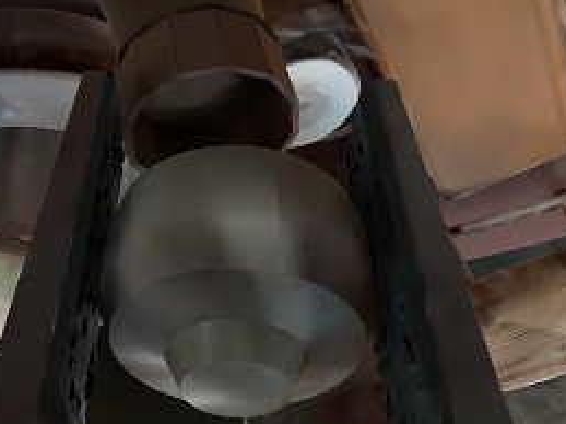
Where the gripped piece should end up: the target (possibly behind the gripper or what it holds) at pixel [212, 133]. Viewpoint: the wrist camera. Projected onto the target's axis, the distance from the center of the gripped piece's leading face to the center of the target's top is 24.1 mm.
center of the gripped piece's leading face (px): (235,229)
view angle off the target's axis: 49°
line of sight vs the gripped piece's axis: 53°
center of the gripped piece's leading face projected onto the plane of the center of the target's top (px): (212,123)

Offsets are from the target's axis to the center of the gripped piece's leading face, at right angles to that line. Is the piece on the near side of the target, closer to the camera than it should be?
Yes

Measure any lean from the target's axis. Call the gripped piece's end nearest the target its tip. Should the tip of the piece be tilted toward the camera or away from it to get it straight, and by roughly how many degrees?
Toward the camera, 5°

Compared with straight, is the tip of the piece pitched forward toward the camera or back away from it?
The tip is pitched back away from the camera.
